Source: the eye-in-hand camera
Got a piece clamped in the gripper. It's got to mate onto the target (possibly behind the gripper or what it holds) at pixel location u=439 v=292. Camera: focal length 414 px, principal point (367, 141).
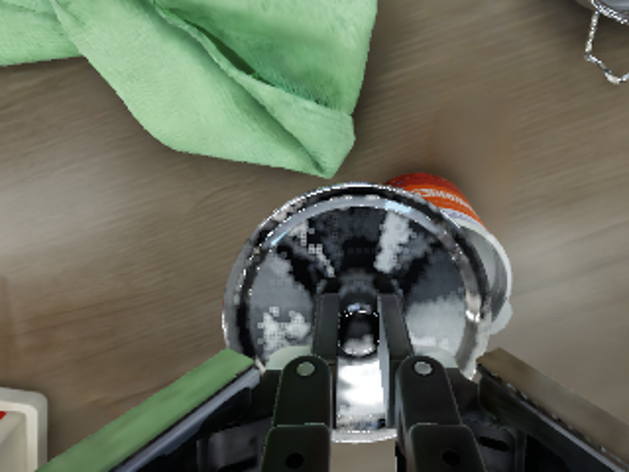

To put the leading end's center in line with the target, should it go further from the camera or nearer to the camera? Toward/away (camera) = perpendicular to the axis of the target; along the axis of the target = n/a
further
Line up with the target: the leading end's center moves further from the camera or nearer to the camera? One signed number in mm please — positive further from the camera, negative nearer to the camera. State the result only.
12.2
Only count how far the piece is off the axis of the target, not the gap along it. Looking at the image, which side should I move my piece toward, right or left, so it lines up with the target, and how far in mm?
Right, 32.7 mm
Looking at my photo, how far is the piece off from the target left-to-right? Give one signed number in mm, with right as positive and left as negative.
-32.7 mm
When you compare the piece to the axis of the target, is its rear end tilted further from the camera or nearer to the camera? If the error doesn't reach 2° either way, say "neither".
nearer
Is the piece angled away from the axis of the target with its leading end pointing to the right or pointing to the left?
left
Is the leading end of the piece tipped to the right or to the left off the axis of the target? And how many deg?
left, 2.1°
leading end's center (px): (358, 313)
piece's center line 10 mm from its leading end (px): (359, 327)
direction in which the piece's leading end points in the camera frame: [-0.04, -0.08, 1.00]
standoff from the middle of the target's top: 19.4 mm
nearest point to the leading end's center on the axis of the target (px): (449, 325)
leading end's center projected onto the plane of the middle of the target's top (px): (357, 281)
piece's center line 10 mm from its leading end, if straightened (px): (359, 333)
